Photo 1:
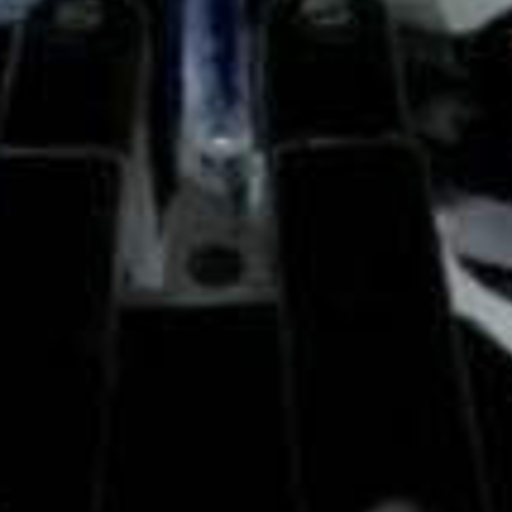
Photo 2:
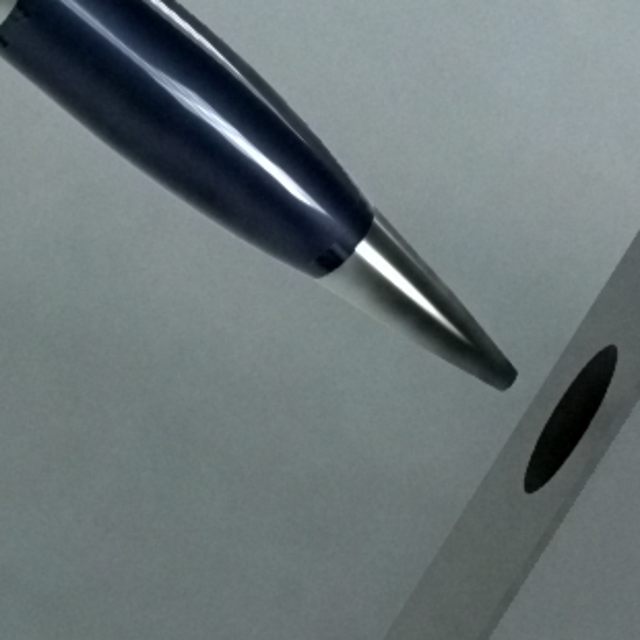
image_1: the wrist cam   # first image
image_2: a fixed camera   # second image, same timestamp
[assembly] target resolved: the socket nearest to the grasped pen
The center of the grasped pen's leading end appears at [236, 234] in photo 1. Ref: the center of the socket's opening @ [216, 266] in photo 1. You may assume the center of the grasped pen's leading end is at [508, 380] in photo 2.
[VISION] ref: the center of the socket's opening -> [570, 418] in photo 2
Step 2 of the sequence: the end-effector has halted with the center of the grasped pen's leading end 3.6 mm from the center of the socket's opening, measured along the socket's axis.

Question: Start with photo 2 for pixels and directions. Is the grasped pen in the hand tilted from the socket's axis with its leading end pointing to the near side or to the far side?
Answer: far side
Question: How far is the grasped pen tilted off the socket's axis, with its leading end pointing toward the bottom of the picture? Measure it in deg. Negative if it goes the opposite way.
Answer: +8
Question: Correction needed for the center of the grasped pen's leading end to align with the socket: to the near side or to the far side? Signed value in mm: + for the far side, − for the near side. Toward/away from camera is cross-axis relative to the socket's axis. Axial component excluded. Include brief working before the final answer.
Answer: Photo 2: leading end at [508, 380], socket at [570, 418]
Photo 1: leading end at [236, 234], socket at [216, 266]
Let g be the gap along the axis, d the offset away from photo 2's camera, and s the offset downward in photo 2
s ≈ 0.0 mm
In photo 2 it looks 4.9 mm out along the axis: 0.98 g + 0.22 d = 4.9
In photo 1 it looks 3.8 mm across the axis (right is positive): 0.61 d - 0.79 s = 3.8
Solving: g = 3.6 mm, d = 6.2 mm
Final answer: -6.2
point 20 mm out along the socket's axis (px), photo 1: [216, 200]
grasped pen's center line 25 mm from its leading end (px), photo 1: [232, 182]
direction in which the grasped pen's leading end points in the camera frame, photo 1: [0.03, 0.38, 0.92]
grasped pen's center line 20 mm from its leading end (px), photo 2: [296, 203]
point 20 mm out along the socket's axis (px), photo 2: [313, 263]
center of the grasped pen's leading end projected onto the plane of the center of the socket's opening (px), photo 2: [553, 407]
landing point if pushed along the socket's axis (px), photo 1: [235, 246]
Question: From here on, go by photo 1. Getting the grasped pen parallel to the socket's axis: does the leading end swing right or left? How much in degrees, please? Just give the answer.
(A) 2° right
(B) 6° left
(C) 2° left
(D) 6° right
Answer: C
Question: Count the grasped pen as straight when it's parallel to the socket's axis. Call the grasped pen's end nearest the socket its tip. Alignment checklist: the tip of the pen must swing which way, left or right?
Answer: left
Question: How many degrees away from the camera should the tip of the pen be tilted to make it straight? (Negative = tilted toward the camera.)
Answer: -16°
